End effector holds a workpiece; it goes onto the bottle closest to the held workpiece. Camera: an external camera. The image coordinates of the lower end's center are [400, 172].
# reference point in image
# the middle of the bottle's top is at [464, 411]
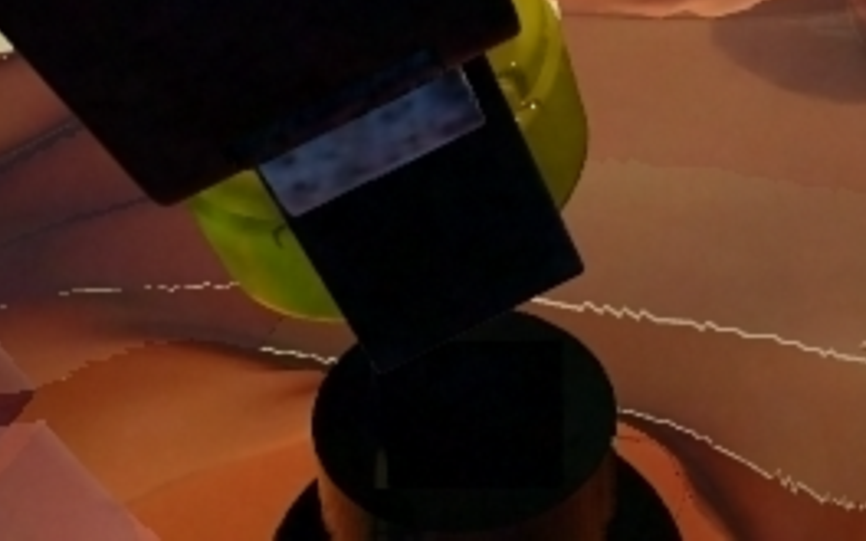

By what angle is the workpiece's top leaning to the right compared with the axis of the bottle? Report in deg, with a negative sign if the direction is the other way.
-15
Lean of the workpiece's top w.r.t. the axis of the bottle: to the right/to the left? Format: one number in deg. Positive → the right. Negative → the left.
-15
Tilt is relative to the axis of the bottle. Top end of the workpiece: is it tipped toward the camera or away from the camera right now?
toward
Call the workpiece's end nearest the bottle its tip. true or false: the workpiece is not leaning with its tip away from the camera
false
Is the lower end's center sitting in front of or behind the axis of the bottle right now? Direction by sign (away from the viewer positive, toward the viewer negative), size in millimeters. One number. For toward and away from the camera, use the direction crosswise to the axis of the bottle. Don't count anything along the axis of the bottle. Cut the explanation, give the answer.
8.4
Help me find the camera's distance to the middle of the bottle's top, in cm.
19.7 cm
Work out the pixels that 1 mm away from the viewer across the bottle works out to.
7.0
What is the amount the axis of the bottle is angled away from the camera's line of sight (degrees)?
43 degrees
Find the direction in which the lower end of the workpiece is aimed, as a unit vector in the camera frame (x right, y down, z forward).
[0.27, 0.76, 0.59]
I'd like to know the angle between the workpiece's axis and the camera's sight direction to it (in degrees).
51 degrees
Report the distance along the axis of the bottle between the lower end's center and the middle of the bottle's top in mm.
26.5 mm
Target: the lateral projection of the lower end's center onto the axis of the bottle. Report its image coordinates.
[451, 221]
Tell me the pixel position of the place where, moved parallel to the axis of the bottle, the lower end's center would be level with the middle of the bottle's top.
[415, 358]
